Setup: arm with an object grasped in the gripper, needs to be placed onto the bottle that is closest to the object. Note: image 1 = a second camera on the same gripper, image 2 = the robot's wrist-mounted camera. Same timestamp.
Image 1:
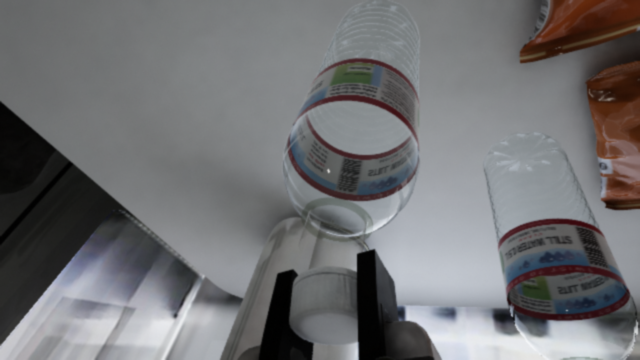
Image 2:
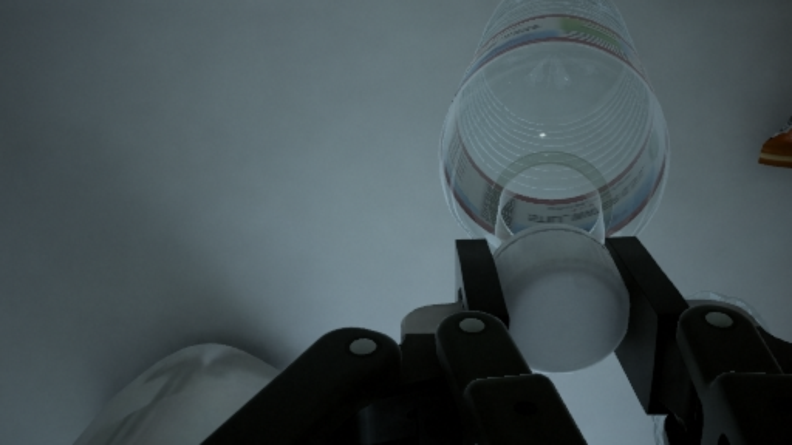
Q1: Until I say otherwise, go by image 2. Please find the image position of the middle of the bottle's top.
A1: [549, 210]
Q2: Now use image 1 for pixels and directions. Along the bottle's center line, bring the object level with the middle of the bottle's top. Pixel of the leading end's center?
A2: [342, 233]
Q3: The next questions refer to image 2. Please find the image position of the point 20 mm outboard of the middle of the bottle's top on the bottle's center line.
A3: [548, 248]
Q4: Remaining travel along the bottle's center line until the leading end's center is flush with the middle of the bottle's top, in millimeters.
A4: 25.0 mm
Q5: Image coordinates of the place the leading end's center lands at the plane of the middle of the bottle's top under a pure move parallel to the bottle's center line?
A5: [549, 232]
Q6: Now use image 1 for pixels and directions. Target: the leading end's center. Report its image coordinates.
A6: [331, 288]
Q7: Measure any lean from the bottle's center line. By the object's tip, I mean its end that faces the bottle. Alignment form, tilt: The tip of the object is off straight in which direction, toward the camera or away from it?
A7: The tip is off straight by 6° away from the camera.
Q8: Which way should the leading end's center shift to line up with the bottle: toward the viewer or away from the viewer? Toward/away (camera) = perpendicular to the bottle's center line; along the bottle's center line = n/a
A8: Toward
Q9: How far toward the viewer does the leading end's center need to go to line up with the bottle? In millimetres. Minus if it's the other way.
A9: 4.8
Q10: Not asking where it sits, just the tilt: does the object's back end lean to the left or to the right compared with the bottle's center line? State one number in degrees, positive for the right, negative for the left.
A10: 8
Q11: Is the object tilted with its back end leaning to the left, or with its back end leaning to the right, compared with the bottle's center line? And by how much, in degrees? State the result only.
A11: 8° right
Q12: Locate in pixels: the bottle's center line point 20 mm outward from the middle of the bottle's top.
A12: [326, 268]
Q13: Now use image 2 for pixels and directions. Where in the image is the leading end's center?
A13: [548, 282]
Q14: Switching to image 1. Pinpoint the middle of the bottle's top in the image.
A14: [336, 224]
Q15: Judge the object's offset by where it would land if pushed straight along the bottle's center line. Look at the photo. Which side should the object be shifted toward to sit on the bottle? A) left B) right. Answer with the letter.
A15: A
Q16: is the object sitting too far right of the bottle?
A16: yes
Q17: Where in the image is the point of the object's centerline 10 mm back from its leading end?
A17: [330, 315]
